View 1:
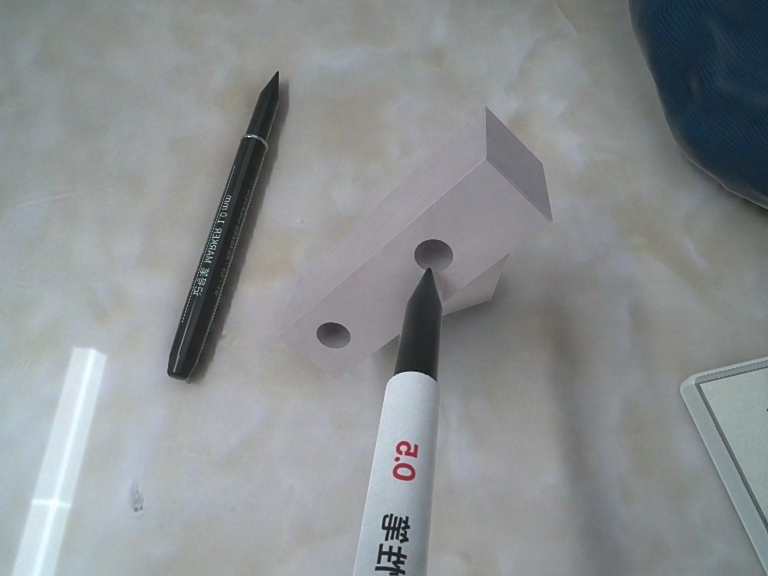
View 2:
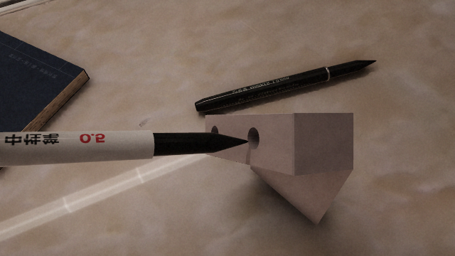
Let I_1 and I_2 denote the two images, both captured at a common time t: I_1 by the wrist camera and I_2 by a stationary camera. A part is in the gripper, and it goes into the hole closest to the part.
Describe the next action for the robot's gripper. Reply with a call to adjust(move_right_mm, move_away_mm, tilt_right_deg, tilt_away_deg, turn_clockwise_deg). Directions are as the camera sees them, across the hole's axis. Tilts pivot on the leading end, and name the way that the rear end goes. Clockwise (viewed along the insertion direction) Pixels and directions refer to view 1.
adjust(0.7, -2.9, 1, 0, 0)
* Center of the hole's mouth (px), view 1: [433, 255]
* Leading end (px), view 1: [429, 267]
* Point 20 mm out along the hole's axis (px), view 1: [428, 310]
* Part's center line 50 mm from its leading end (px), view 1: [408, 434]
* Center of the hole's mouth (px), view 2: [253, 138]
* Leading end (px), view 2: [248, 141]
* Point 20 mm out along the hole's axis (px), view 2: [207, 140]
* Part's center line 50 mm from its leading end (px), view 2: [121, 145]
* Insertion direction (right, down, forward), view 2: [0.89, -0.02, 0.46]
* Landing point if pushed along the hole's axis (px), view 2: [249, 141]
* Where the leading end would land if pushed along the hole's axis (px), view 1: [429, 265]
